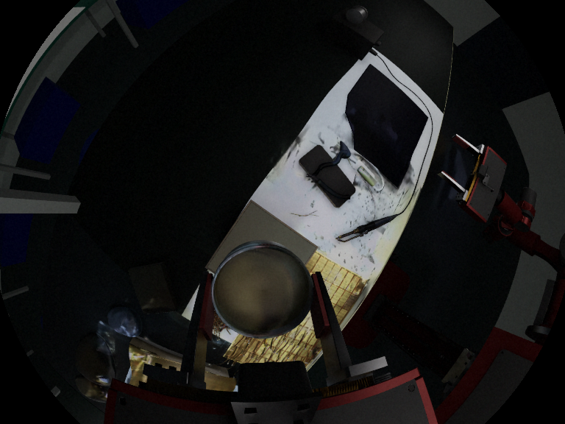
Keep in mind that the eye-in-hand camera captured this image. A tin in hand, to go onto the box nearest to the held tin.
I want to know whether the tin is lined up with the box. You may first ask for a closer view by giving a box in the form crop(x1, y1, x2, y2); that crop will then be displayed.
crop(120, 140, 340, 360)
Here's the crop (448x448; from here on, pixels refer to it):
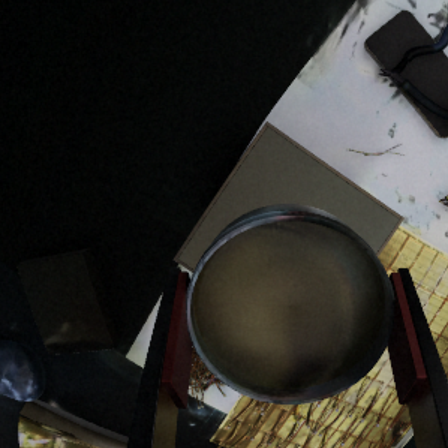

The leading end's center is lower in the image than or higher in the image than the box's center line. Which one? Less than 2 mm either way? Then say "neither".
higher

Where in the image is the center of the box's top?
(289, 241)

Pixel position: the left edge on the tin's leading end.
(199, 290)

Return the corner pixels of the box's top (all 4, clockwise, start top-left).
(266, 120), (405, 218), (312, 347), (172, 259)

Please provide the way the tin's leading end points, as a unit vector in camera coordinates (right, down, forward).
[-0.13, 0.00, 0.99]

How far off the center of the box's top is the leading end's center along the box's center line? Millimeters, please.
Hard to tell from nearly end-on: probably 147 to 180 mm. A look from the side would help.

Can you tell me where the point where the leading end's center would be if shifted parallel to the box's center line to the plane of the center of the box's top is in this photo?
(278, 220)

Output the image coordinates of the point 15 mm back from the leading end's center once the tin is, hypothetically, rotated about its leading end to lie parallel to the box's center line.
(290, 304)
